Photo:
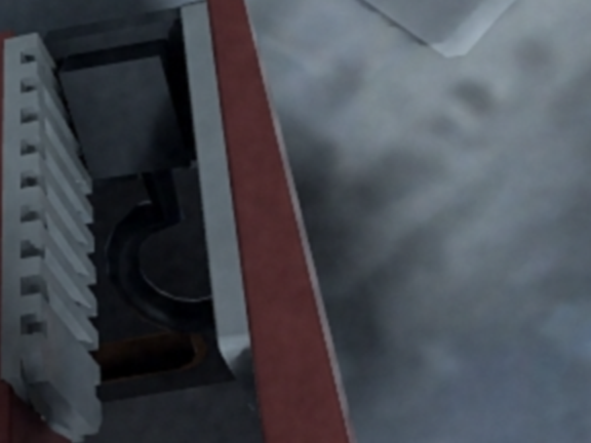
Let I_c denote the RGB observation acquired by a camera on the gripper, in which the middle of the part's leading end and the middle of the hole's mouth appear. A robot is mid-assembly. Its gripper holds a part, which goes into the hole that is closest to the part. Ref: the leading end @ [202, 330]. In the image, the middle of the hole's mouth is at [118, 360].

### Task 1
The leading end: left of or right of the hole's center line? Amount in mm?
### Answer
Right, 11.9 mm
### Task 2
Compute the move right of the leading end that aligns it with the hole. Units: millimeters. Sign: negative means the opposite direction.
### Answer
-11.9
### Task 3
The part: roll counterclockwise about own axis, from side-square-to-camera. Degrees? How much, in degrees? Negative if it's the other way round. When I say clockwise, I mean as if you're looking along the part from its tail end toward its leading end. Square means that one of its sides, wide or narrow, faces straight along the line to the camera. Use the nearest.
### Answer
-18
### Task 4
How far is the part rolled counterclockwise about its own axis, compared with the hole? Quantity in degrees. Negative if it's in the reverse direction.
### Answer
-8
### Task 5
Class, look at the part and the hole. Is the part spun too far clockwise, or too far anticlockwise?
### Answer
clockwise
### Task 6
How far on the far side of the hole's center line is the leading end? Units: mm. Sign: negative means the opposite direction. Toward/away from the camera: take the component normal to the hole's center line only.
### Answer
-7.9
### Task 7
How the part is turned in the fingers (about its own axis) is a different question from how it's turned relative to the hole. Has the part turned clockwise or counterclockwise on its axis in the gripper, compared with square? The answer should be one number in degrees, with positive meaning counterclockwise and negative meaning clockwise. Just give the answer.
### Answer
-6
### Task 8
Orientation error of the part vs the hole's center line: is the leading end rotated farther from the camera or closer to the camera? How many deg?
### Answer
Closer, 6 degrees
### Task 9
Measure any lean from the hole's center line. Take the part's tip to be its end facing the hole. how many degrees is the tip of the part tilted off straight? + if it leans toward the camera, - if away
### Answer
+6°
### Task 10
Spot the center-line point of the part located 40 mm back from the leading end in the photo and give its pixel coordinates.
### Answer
[121, 52]
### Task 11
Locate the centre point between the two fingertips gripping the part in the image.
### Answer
[129, 62]
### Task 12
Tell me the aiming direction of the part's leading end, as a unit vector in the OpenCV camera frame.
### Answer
[0.27, 0.89, 0.36]
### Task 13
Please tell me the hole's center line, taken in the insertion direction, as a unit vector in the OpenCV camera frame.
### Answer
[0.29, 0.84, 0.46]
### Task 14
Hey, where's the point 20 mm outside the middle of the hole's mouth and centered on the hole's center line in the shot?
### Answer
[76, 249]
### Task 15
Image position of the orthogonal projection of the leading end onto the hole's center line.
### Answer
[104, 323]
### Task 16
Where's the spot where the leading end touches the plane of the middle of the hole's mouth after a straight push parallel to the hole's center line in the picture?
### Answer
[215, 368]
